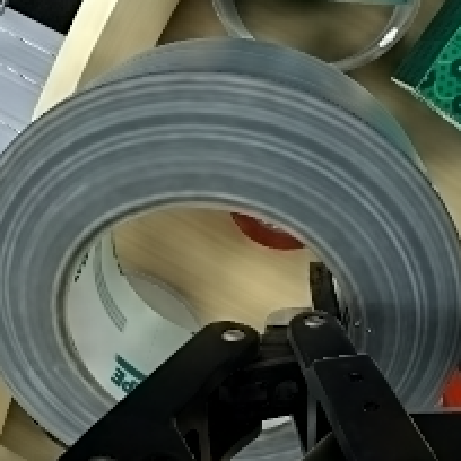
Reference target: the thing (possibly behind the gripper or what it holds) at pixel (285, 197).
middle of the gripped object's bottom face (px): [224, 248]
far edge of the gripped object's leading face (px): [192, 393]
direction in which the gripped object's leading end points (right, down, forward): [-0.03, -0.52, 0.85]
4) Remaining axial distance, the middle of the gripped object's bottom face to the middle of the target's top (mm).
Can't tell exactly from this far: probably 64 to 90 mm. A closer look would settle it.
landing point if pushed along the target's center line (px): [247, 186]
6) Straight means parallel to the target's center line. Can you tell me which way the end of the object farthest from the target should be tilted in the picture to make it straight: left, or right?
Left
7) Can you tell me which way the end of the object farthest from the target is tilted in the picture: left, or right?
Right
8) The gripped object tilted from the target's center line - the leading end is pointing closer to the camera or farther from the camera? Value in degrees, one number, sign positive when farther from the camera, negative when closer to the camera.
-7
